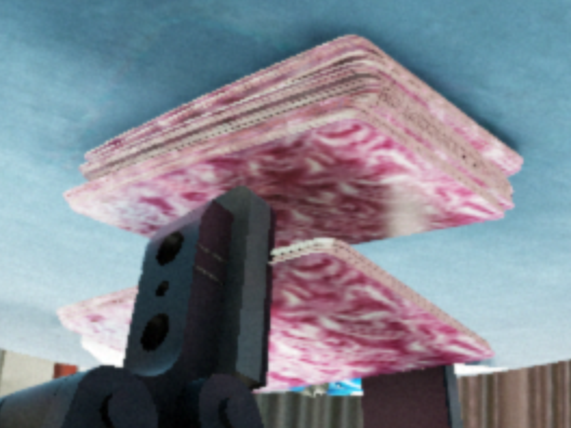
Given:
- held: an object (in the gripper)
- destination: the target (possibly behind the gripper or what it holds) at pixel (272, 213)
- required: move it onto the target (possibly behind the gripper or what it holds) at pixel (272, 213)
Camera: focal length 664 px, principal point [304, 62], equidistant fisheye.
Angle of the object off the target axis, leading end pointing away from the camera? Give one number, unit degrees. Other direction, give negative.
+11
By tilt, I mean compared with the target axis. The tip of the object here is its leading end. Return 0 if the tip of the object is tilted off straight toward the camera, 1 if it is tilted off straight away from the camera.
1
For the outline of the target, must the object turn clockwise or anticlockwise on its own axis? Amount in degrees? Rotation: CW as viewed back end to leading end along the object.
Clockwise, 1 degree
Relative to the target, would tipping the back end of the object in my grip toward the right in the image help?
Yes
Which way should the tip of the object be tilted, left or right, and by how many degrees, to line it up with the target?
Left, 5 degrees
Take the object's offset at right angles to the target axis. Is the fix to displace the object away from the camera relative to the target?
No
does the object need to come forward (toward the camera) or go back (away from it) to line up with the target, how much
forward, 9 mm
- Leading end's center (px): [265, 331]
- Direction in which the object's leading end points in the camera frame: [0.13, -0.72, 0.69]
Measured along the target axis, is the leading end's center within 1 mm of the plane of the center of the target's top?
No
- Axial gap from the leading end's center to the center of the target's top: 25 mm
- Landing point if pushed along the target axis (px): [273, 225]
